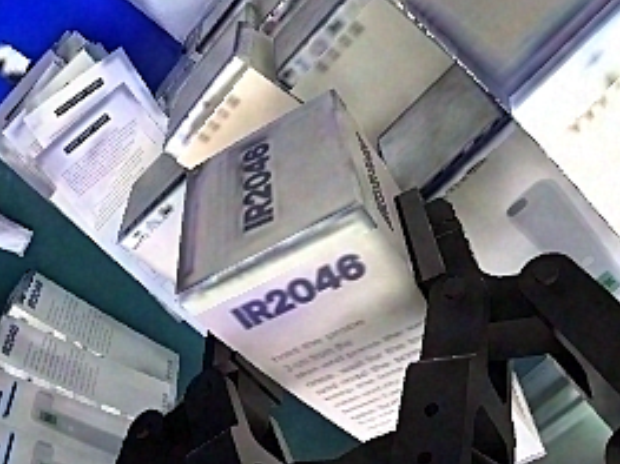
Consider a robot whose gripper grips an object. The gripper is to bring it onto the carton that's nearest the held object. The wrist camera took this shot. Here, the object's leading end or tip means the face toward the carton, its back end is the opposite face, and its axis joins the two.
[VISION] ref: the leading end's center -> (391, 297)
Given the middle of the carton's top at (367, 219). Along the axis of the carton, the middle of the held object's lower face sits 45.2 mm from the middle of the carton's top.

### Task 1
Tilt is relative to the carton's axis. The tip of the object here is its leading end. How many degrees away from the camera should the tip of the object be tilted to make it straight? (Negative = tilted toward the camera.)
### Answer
6°
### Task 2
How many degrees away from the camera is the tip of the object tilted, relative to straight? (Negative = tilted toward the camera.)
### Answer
-6°
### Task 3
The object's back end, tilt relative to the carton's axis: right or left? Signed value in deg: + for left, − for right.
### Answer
1
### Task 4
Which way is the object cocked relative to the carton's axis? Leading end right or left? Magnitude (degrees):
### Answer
1° right
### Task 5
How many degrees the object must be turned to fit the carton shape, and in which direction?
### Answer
19° counterclockwise
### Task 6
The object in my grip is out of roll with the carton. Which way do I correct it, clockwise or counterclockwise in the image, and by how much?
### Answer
Counterclockwise, by 19°.
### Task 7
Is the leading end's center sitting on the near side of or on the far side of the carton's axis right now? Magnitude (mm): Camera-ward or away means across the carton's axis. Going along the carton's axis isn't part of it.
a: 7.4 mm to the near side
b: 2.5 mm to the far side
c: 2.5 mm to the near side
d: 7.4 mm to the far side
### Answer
b
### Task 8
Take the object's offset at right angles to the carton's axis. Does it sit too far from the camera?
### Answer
Yes.
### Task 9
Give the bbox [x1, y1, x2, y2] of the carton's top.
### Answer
[159, 54, 526, 327]
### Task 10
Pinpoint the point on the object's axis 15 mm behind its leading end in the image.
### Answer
(400, 329)
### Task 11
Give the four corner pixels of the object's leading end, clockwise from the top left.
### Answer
(185, 169), (332, 85), (512, 367), (422, 406)
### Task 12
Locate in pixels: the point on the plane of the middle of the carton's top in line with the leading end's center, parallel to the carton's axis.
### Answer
(369, 223)
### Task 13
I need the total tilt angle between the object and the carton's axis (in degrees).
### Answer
6
